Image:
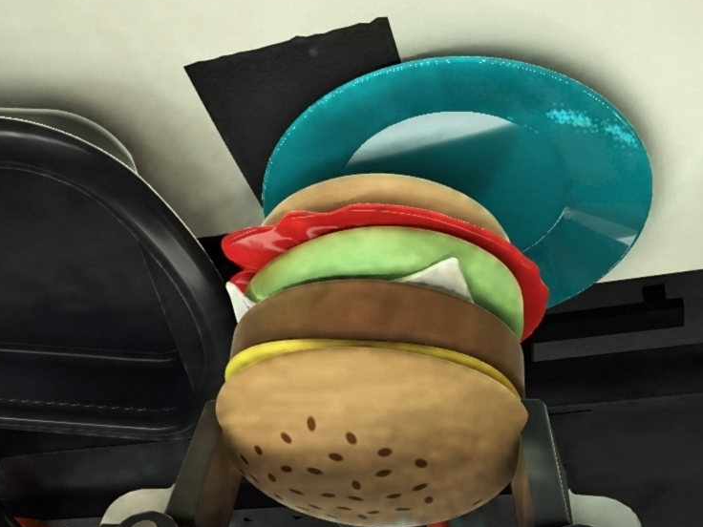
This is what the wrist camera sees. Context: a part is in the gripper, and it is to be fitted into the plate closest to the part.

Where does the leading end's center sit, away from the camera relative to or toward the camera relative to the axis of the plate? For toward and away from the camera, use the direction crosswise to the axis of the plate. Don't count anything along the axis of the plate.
toward
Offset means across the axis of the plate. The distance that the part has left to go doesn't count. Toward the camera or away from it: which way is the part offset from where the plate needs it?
Toward
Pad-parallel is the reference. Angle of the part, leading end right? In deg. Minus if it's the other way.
2
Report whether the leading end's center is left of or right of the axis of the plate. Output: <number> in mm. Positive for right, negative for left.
-17.1
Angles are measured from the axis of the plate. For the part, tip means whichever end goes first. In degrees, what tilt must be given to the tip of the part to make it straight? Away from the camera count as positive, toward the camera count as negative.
+5°
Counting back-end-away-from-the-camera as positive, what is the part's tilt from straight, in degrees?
5 degrees
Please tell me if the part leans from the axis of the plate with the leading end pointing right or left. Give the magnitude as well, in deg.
0 degrees
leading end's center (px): [382, 246]
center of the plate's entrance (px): [450, 218]
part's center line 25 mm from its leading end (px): [376, 332]
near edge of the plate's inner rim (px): [463, 68]
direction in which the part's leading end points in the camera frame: [0.09, -0.88, 0.47]
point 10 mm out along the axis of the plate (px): [449, 247]
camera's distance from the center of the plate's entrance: 20.6 cm
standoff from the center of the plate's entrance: 12.0 mm
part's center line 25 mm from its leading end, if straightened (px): [377, 327]
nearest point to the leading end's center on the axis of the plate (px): [449, 253]
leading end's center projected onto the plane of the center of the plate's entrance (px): [385, 211]
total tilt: 5 degrees
